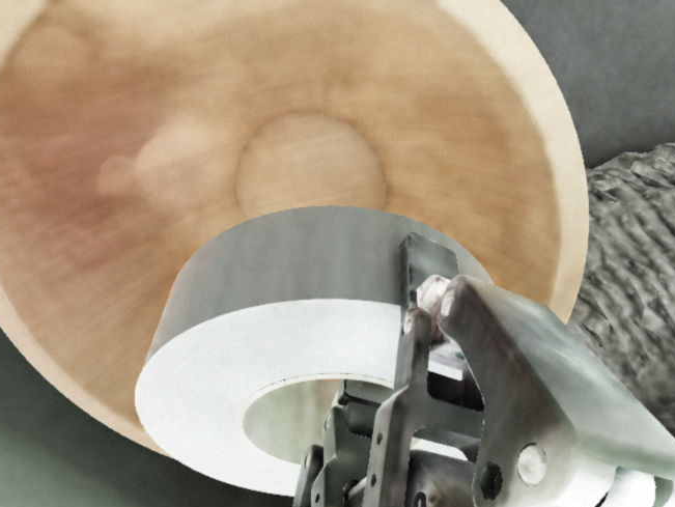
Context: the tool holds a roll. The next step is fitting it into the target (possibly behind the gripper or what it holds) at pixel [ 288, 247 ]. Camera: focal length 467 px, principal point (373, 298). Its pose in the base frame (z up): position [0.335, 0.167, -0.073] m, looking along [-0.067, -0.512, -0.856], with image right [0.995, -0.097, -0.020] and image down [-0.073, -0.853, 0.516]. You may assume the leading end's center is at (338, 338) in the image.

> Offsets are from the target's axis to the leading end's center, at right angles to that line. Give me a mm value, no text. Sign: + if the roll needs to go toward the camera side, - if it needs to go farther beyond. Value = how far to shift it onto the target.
6.9
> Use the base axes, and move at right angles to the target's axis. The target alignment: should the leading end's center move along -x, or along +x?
-x
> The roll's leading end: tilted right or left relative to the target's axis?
Left
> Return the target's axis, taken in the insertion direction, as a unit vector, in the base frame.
[0.00, 0.00, -1.00]
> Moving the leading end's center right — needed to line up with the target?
No
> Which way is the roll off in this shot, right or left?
It's off to the right.
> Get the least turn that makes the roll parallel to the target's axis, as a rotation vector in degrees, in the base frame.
[-16, -1, 0]
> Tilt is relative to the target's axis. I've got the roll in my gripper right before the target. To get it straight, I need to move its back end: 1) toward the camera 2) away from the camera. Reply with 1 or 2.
1
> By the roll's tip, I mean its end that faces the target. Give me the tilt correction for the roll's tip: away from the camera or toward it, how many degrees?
Away from the camera, 14°
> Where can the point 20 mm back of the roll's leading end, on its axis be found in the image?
(337, 372)
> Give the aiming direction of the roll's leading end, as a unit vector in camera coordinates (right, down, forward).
[-0.03, -0.73, 0.68]
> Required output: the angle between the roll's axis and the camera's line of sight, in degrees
52
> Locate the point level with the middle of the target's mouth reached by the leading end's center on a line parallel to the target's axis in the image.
(347, 274)
